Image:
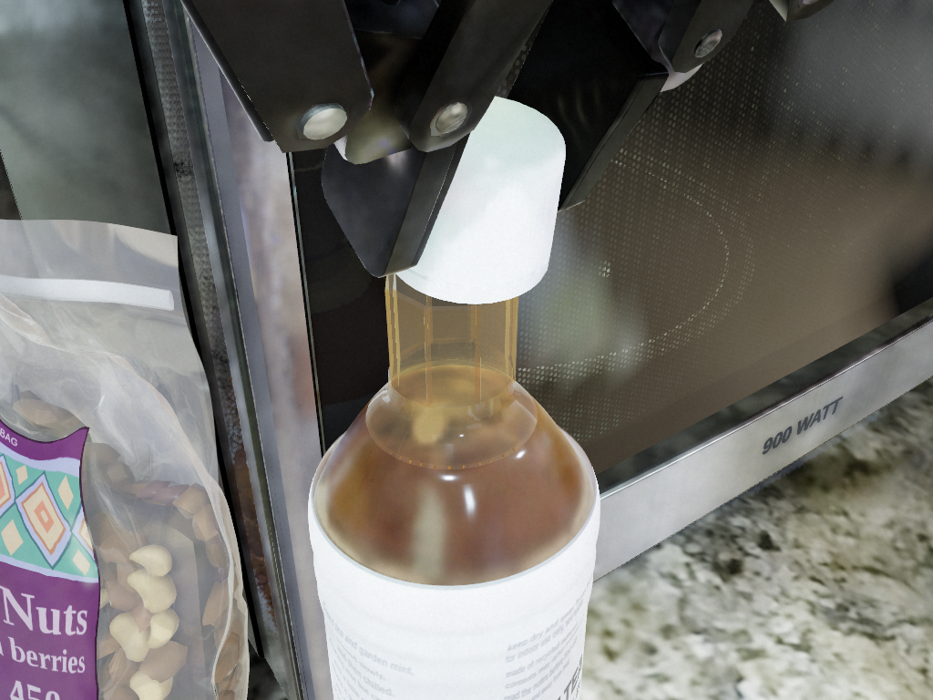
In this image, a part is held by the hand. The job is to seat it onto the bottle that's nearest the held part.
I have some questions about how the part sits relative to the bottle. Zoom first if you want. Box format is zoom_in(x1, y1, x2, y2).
zoom_in(330, 40, 680, 390)
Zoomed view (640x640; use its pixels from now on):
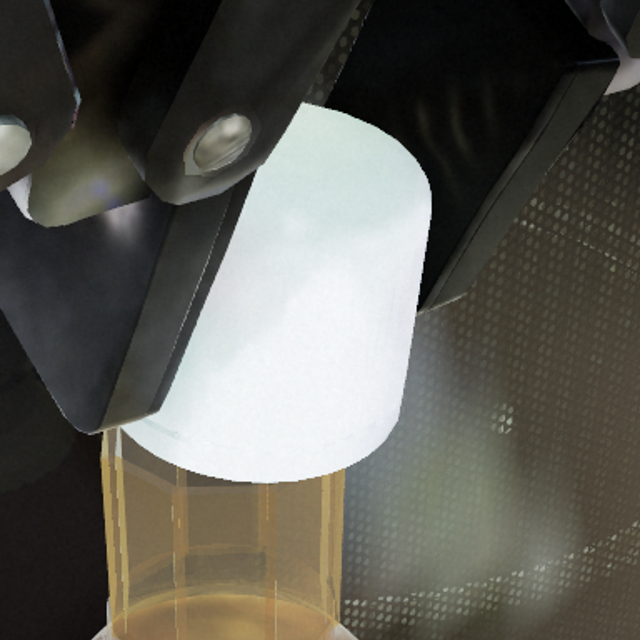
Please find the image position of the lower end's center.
[252, 387]
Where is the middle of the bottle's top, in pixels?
[222, 430]
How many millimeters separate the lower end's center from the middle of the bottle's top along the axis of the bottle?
3.9 mm
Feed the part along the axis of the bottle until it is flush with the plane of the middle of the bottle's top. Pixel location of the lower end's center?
[252, 421]
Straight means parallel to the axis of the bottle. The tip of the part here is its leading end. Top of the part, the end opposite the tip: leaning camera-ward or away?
Camera-ward
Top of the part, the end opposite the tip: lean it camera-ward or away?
Away
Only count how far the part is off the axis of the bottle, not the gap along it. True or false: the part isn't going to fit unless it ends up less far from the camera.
True
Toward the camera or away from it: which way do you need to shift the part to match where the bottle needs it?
Toward
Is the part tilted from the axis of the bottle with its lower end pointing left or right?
Left
